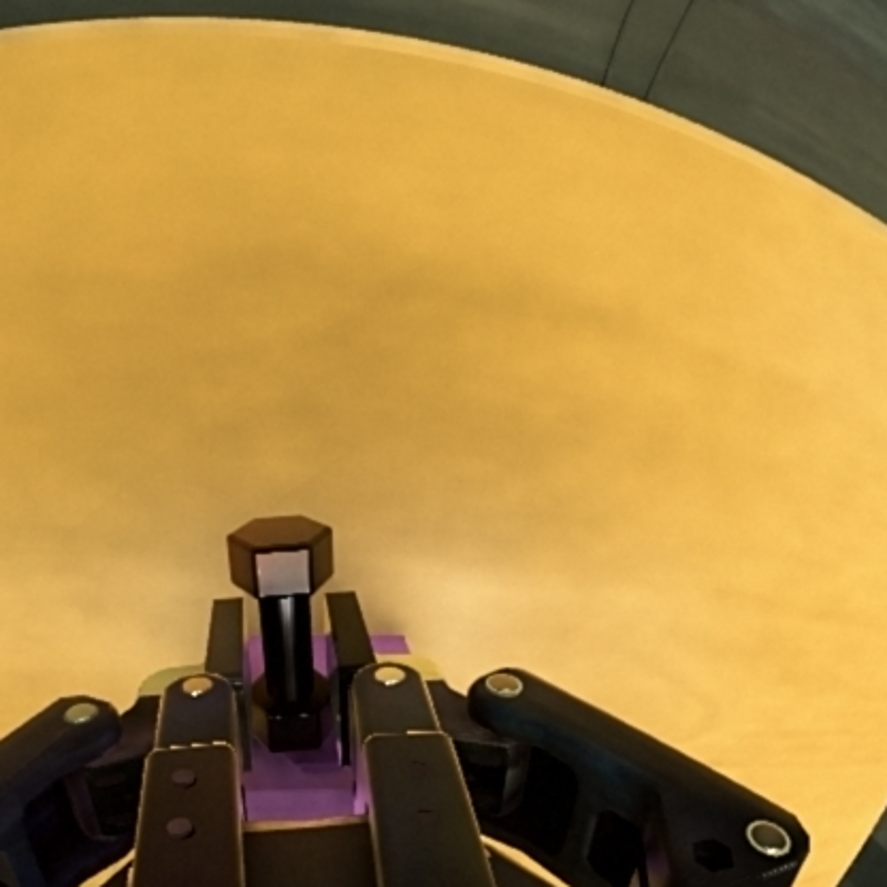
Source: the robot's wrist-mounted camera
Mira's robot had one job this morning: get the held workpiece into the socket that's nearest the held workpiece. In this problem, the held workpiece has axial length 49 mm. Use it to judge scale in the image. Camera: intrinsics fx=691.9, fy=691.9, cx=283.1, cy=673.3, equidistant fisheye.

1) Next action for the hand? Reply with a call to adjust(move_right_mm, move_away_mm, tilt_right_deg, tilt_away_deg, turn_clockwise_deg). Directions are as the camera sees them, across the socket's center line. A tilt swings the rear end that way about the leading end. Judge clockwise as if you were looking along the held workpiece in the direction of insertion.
adjust(8.7, -1.4, 4, 2, 0)
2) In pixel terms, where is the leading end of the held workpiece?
(293, 730)
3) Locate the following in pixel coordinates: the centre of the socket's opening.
(330, 740)
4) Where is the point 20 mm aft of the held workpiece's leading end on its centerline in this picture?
(288, 656)
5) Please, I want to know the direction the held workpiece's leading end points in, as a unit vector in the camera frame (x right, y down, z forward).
[0.06, 0.85, 0.52]
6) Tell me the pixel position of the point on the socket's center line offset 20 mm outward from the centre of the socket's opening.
(334, 665)
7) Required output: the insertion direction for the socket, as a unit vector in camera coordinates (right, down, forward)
[-0.01, 0.87, 0.50]
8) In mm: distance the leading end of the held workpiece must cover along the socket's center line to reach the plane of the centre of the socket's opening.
1.4 mm
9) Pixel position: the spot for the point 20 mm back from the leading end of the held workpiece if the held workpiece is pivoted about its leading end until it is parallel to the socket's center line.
(295, 654)
